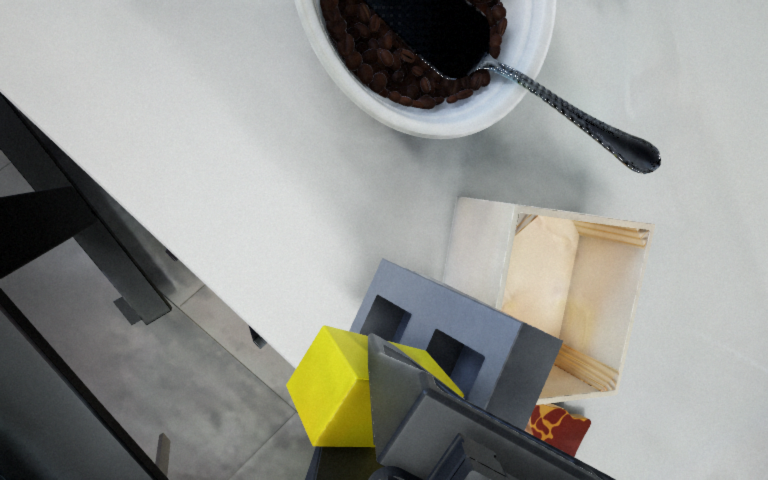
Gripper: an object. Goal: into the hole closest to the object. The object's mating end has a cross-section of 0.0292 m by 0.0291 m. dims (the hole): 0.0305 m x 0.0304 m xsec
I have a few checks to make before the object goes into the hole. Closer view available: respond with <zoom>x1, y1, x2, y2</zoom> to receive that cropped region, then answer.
<zoom>260, 230, 510, 480</zoom>
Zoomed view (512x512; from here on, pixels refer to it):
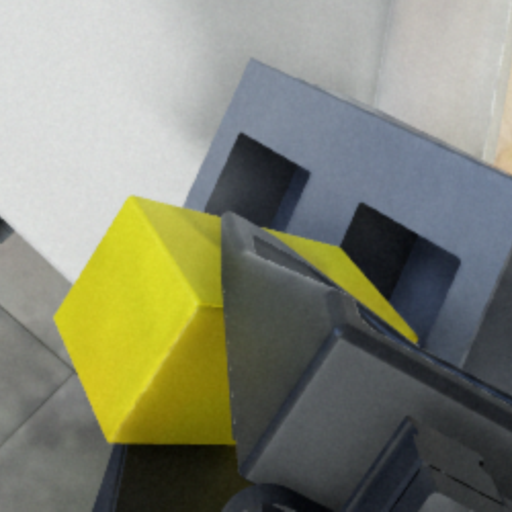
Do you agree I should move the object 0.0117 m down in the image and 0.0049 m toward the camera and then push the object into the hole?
Not yet. That move goes the wrong way. Turn the object 13 degrees counterclockwise, as seen from its back end. Shift the object 0.0117 m up in the image and 0.0049 m toward the camera. Then guide it straight in.
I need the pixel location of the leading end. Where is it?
[341, 342]
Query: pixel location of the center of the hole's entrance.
[379, 292]
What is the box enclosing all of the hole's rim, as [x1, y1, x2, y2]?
[306, 200, 462, 396]
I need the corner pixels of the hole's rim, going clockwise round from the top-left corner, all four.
[360, 200], [462, 259], [401, 396], [306, 321]
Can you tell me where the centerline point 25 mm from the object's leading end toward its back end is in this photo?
[261, 332]
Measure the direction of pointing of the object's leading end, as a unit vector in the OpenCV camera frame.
[0.70, 0.32, 0.64]
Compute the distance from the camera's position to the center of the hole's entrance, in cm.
19.8 cm
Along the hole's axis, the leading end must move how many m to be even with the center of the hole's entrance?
0.0043 m
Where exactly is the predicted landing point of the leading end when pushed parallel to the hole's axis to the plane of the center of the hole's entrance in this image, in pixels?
[353, 344]
